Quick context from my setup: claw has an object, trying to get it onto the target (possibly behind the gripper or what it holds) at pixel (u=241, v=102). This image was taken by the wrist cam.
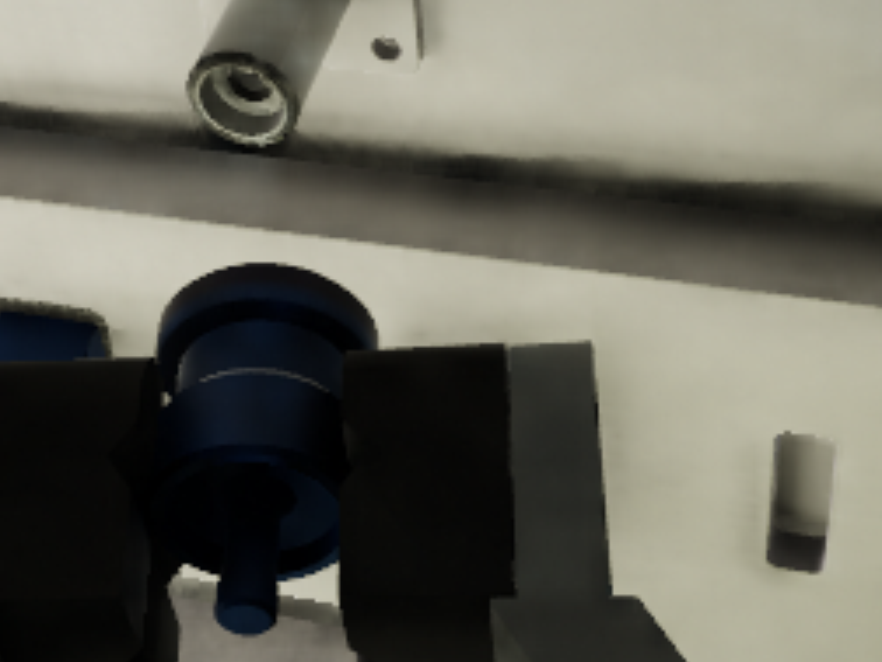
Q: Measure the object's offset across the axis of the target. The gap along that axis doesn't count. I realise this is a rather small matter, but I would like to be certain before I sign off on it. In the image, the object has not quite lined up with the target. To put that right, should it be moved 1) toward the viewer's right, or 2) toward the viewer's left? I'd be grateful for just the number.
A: 2
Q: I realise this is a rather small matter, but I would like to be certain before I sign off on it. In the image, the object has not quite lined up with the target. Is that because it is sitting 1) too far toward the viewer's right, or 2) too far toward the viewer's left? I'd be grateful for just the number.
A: 1
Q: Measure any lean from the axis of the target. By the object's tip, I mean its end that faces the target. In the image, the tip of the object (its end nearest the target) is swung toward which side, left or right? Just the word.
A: left
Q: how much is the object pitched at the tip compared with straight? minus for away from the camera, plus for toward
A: -4°
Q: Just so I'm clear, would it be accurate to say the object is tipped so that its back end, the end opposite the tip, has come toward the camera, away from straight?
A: Yes
